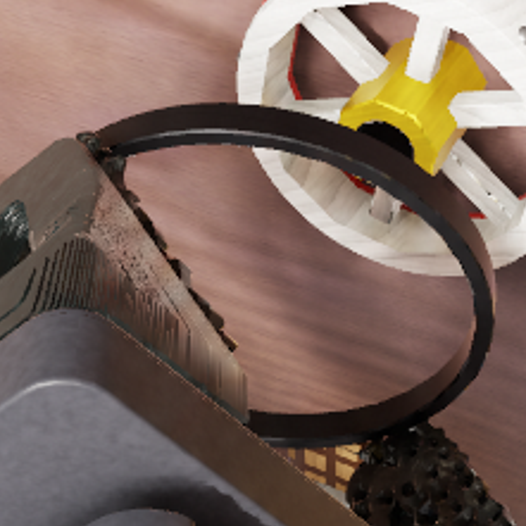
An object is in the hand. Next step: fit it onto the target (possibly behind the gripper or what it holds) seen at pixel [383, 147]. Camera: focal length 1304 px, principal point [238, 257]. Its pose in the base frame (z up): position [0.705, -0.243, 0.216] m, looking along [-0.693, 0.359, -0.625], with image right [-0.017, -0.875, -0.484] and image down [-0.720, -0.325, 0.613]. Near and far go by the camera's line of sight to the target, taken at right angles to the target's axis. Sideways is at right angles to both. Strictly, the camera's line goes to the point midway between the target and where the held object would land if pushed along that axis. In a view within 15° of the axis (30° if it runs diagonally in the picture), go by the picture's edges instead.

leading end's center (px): [256, 281]
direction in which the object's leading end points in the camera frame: [0.17, -0.73, 0.66]
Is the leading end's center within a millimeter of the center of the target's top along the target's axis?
no
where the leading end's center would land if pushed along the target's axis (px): [378, 121]
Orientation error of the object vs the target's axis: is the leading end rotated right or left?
left
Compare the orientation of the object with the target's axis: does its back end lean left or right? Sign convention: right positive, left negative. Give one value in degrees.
19
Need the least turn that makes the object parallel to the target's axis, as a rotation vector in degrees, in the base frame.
[-19, 4, 0]
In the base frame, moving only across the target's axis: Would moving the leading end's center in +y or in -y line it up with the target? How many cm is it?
-y, 0.12 cm
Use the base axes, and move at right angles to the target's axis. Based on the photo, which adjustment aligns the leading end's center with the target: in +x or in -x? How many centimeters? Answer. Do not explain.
-x, 0.54 cm
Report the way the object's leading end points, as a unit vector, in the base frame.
[0.06, 0.32, -0.94]
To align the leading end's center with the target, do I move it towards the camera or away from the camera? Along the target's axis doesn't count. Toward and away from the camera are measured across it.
away
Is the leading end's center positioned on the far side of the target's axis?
no
